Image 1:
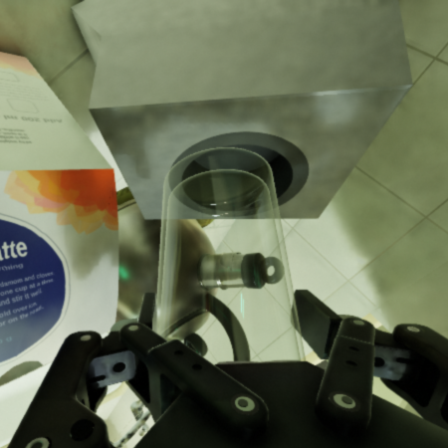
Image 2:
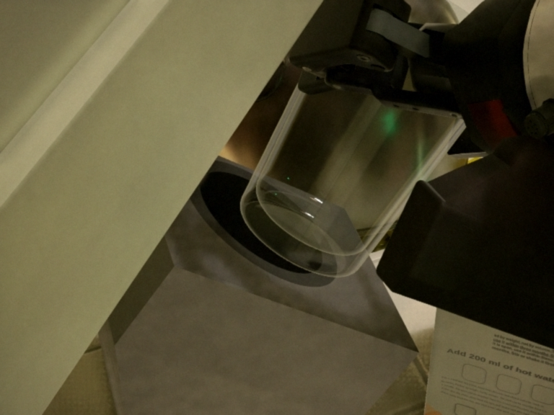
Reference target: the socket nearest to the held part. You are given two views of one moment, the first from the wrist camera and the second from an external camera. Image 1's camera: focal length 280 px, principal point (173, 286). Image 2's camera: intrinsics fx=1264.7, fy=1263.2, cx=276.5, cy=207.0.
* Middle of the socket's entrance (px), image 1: (234, 184)
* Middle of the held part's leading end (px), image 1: (216, 179)
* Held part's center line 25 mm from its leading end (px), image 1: (218, 215)
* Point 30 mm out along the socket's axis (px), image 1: (233, 222)
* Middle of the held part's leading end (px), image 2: (297, 237)
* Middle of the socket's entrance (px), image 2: (262, 221)
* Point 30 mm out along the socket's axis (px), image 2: (296, 177)
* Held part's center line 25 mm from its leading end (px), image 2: (321, 198)
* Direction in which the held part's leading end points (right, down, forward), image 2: [-0.47, 0.79, 0.38]
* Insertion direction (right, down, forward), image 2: [-0.57, 0.73, 0.39]
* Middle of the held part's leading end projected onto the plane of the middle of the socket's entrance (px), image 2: (289, 247)
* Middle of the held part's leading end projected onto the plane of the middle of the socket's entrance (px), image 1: (216, 170)
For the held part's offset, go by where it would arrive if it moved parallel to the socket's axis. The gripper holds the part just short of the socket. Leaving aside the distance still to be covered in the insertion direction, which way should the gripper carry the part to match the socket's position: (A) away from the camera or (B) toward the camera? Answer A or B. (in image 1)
A
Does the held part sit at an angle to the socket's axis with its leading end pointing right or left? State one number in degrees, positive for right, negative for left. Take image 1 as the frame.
-5
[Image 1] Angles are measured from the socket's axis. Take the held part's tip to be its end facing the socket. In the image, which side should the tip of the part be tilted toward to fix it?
Right
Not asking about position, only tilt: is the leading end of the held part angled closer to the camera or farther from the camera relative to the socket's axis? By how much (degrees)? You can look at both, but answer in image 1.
4° closer
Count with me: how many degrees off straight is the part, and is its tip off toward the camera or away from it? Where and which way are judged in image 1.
4 degrees, toward the camera.
